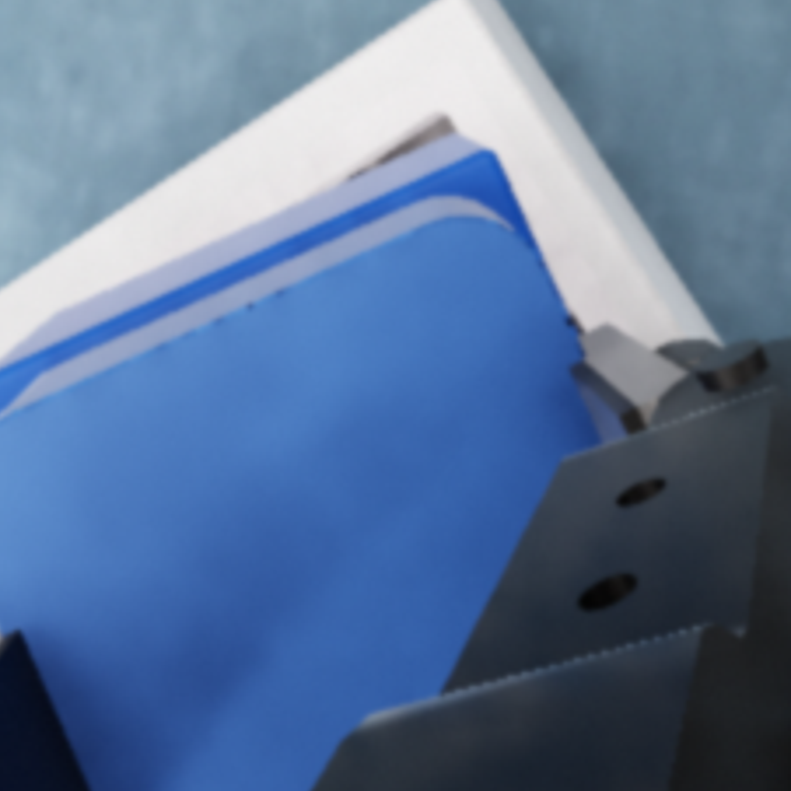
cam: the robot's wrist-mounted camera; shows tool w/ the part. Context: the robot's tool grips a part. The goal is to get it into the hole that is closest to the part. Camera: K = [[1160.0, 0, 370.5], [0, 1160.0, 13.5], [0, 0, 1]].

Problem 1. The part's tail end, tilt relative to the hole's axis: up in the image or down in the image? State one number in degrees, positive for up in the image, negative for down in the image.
+2
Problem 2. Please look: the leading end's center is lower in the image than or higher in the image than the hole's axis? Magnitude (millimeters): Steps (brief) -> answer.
Leading end at (347, 430), hole at (380, 403)
Gap along the axis ≈ 14.5 mm
Pushed straight in, it lands at (370, 400)
Its miss has a component of 2.4 px up in the image
Scale that way ≈ 6.55 px/mm
Offset = 2.4 / 6.55 = 0.4 mm
So: higher, 0.4 mm
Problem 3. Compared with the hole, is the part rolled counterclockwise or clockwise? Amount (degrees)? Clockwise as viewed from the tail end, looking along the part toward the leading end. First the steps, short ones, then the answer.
Across its leading end, its midline runs from (137, 527) to (552, 335)
Matched to the hole, that would run from (153, 559) to (536, 305)
So it's rolled about 9° clockwise
So: clockwise, 9°
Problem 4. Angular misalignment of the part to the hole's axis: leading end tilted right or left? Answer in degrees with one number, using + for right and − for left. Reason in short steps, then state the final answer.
Leading end at (347, 430)
50 mm back along its center line: (349, 583)
If it were straight, that would be at (221, 595)
The difference has a component of 123.5 px right
At about 9.7 px/mm, that's 123.5 / 9.7 = 12.7 mm
Its tail end leans asin(12.7 / 50) = 15° that way, so its leading end points left
So: -15
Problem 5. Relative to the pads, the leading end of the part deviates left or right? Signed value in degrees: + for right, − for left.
0
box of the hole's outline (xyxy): [107, 106, 688, 695]
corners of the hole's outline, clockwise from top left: (107, 323), (442, 106), (688, 493), (319, 695)
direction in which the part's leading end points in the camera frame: [-0.02, 0.06, 1.00]
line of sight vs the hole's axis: 21°
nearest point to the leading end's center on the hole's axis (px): (357, 434)
